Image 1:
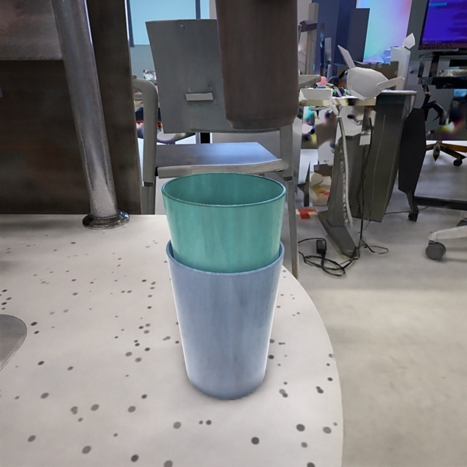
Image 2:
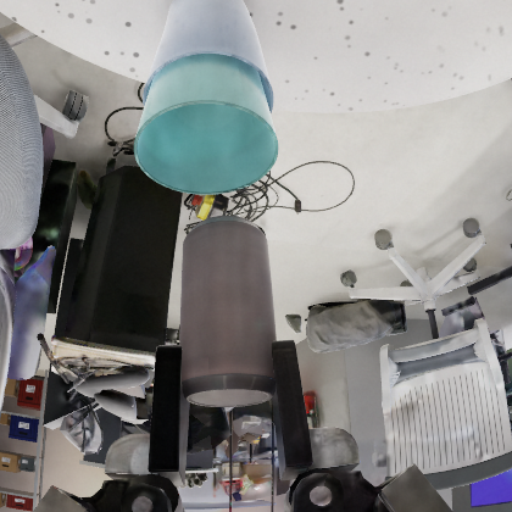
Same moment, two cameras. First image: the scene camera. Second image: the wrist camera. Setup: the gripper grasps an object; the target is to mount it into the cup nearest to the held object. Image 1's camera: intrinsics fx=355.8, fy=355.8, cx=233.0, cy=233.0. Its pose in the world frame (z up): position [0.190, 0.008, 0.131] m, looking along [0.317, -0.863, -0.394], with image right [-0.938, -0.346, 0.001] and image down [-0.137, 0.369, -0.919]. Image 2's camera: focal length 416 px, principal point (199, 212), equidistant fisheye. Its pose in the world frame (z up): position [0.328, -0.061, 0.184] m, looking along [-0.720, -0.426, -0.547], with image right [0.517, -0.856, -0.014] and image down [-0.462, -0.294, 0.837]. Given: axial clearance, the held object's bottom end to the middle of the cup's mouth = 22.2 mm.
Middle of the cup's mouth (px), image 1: (224, 187)
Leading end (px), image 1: (262, 124)
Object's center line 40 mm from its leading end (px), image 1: (256, 3)
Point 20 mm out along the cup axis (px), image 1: (223, 134)
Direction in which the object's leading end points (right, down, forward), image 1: [0.09, 0.91, 0.40]
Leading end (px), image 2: (225, 237)
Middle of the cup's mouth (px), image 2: (206, 153)
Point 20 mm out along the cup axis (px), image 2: (205, 203)
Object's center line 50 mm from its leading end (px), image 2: (228, 385)
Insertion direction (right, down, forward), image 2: [0.01, -0.84, 0.55]
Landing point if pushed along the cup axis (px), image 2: (223, 183)
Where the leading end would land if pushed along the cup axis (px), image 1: (260, 181)
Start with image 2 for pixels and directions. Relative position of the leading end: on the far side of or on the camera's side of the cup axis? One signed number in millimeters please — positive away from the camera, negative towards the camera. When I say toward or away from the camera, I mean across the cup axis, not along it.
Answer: 16
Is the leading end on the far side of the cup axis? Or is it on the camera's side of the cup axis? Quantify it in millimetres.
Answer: Far side, 16 mm
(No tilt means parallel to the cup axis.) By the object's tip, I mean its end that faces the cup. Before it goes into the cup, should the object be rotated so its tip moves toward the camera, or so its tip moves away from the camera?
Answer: It should be rotated so its tip moves toward the camera.
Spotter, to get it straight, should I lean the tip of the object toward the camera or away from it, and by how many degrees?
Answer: Toward the camera, 5.0°
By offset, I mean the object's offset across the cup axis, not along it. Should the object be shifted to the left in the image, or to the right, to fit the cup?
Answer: It should be shifted to the left.
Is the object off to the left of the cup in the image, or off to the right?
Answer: It's off to the right.
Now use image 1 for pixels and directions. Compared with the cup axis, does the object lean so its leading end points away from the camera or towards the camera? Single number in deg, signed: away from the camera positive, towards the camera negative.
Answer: 0.7
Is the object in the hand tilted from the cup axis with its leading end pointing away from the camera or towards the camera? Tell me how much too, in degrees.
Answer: Away, 0.7°
